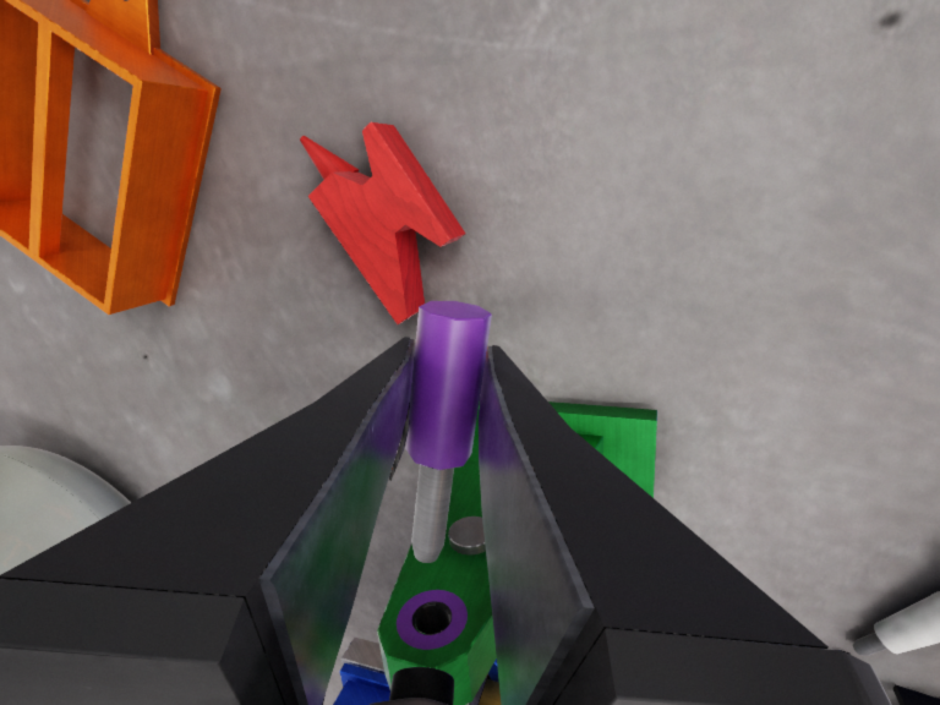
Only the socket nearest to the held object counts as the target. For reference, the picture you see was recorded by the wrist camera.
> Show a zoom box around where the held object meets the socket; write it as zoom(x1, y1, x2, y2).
zoom(320, 460, 550, 690)
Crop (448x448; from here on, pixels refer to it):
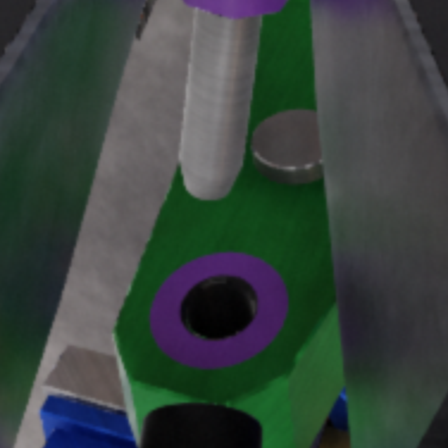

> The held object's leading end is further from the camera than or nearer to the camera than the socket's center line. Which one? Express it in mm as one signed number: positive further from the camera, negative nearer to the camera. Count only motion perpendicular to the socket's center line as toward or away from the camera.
+2.7

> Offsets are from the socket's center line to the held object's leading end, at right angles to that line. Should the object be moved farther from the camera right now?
No

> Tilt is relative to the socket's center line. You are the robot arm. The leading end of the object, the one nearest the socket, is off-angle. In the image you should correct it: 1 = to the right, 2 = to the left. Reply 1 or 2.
1

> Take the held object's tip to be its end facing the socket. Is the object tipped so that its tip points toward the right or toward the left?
Its tip points toward the left.

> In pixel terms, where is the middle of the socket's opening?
(219, 307)

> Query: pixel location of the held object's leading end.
(208, 185)

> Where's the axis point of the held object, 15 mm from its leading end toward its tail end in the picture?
(220, 85)

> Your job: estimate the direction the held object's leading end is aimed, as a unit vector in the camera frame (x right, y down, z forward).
[-0.13, 0.94, 0.32]

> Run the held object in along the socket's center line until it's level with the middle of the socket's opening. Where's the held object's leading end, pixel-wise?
(223, 289)

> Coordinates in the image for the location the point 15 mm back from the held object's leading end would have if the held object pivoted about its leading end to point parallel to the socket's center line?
(193, 84)
